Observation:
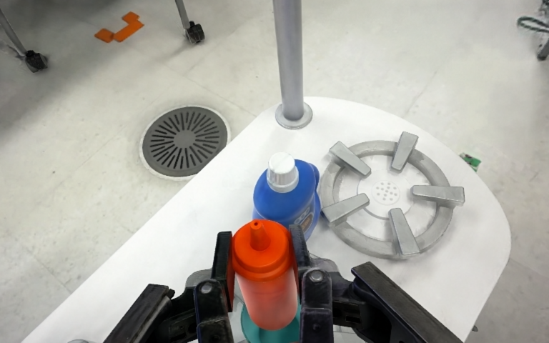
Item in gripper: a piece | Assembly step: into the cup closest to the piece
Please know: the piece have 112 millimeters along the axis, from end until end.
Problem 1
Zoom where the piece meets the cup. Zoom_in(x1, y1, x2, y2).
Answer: zoom_in(170, 143, 370, 343)
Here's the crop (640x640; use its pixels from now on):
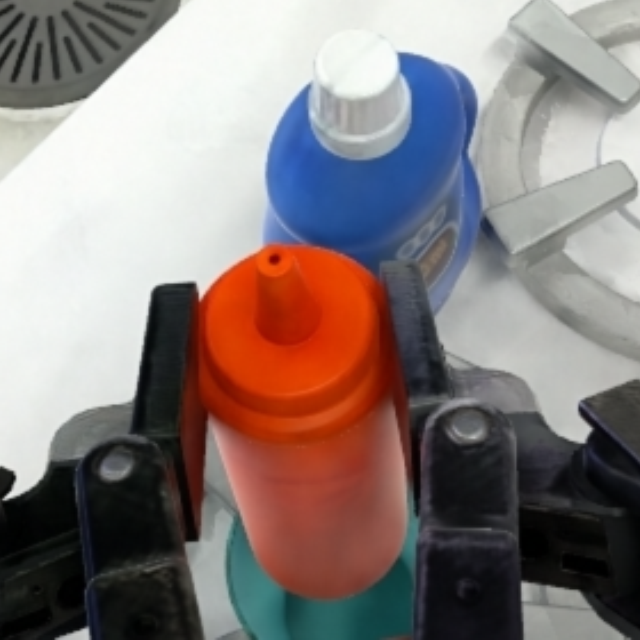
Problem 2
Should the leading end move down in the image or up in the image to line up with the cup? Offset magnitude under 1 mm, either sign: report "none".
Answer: Down
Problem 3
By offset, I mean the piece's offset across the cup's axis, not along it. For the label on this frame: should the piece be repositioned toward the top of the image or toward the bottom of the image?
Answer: Bottom
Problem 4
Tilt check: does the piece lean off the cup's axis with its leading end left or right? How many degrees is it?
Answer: 0°
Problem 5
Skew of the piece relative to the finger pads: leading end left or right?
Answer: Right
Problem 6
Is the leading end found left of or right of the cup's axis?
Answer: Left
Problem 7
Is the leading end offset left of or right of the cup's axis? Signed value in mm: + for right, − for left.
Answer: -1.7
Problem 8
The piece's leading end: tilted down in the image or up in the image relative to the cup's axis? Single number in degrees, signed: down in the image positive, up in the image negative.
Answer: +7
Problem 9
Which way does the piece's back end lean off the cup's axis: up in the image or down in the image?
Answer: Up
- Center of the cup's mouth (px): (336, 556)
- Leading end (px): (327, 518)
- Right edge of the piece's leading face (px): (408, 517)
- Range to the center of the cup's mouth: 28.2 cm
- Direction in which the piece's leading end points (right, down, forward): [0.06, 0.62, 0.78]
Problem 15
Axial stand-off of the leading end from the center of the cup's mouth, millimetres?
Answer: Can't tell exactly from nearly end-on: probably 0 to 13 mm. A side view would settle it.
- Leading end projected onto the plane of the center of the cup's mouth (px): (328, 521)
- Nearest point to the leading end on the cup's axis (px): (335, 554)
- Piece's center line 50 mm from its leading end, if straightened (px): (308, 459)
